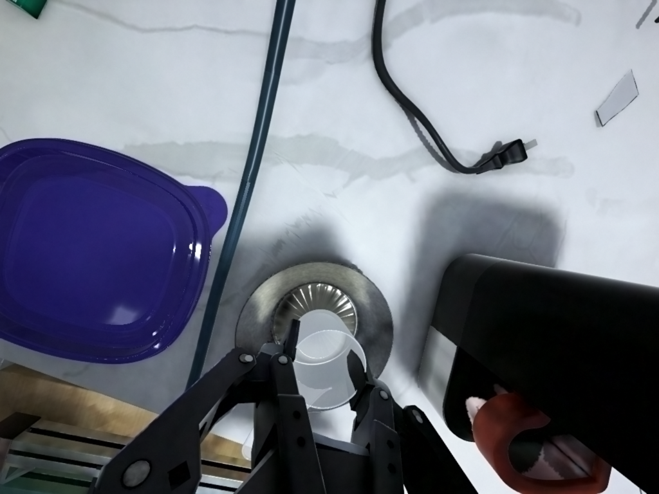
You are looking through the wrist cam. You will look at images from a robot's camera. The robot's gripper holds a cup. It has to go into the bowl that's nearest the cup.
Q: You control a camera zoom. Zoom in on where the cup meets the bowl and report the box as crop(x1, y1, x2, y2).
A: crop(180, 130, 470, 420)
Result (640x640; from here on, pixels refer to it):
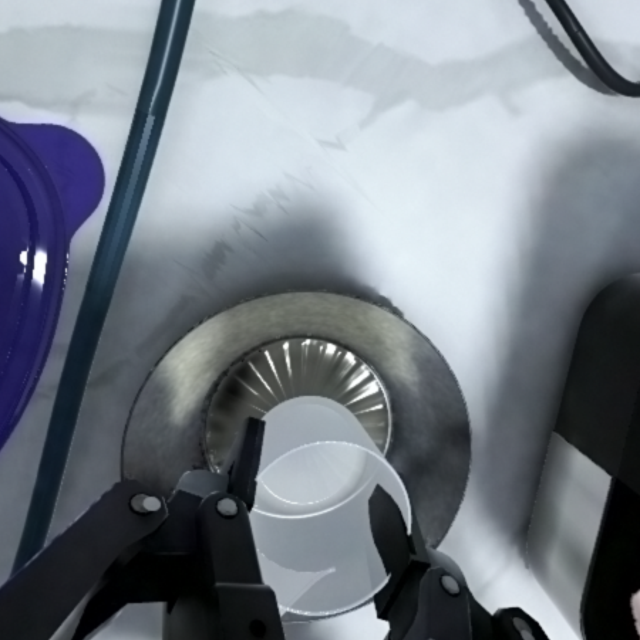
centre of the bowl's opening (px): (303,462)
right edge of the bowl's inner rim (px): (468,431)
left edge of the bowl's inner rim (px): (126,495)
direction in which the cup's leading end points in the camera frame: [-0.15, -0.03, 0.99]
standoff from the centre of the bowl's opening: 0.004 m
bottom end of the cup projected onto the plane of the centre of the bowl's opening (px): (306,446)
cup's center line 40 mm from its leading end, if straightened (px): (317,523)
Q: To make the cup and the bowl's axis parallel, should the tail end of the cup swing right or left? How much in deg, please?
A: left, 2 degrees
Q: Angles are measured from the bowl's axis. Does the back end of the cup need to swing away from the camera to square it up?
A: Yes
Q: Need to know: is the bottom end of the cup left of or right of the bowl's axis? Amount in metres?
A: right, 0.002 m
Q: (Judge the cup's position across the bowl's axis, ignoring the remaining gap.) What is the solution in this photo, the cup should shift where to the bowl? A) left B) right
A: A
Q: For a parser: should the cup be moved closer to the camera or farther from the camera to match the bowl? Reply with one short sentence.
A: It should be moved farther from the camera.
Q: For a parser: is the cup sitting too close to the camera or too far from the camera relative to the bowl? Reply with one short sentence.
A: It is too close to the camera.
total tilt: 5 degrees
